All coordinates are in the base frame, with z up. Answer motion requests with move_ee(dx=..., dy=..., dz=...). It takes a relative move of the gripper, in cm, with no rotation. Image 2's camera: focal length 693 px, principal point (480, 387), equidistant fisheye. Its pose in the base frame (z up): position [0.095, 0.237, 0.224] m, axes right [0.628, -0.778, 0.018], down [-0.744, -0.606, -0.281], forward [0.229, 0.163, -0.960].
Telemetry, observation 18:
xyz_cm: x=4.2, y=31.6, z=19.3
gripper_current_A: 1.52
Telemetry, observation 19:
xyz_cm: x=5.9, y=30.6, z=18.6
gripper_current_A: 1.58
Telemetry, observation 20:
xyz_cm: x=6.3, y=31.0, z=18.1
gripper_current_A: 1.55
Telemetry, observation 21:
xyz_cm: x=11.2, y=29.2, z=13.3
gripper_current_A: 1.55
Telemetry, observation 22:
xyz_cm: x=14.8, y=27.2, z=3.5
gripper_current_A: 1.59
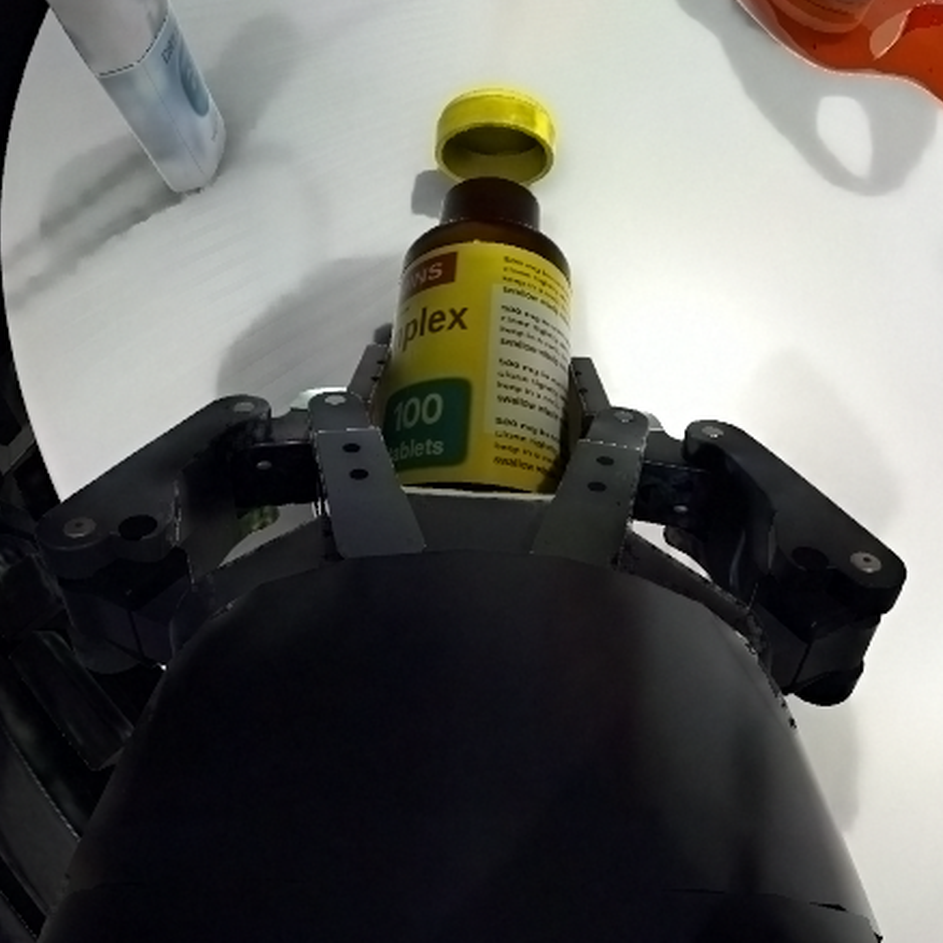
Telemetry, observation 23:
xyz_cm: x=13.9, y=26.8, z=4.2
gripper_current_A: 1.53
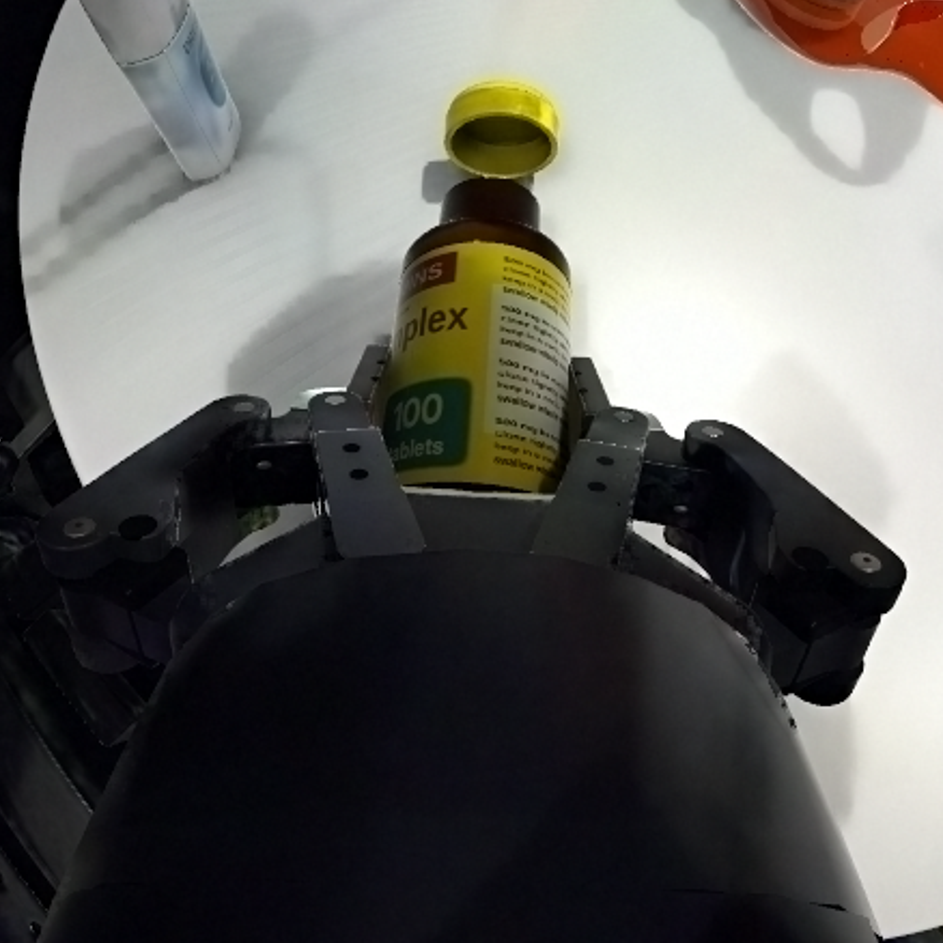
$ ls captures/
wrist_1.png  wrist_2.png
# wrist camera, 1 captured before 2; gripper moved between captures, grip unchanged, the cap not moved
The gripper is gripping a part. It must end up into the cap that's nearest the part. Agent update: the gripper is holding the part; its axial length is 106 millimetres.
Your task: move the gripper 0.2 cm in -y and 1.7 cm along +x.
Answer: move_ee(dx=1.7, dy=-0.2, dz=0.0)
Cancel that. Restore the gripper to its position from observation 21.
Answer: move_ee(dx=-2.7, dy=2.4, dz=9.1)
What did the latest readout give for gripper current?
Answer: 1.53 A
